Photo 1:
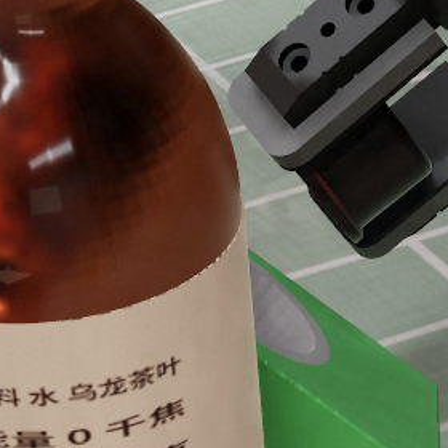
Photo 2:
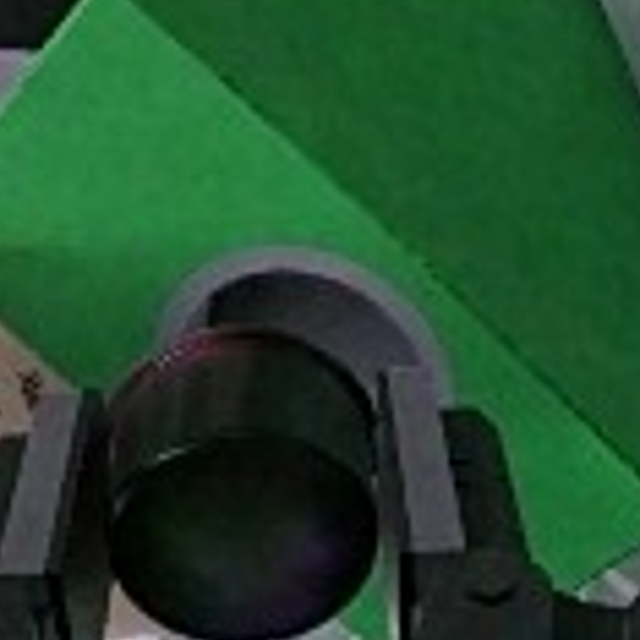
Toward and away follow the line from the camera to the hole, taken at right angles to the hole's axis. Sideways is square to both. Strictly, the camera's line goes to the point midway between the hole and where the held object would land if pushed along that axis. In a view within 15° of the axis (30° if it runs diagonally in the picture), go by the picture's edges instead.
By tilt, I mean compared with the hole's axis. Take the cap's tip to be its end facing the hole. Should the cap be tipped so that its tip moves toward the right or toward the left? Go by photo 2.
Its tip should move toward the right.
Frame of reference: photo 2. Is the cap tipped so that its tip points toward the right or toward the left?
Its tip points toward the left.
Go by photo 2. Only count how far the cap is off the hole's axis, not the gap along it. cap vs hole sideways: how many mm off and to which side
3.2 mm, left
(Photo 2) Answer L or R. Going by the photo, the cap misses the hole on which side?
L
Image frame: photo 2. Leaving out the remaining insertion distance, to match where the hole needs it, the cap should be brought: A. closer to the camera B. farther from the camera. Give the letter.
B
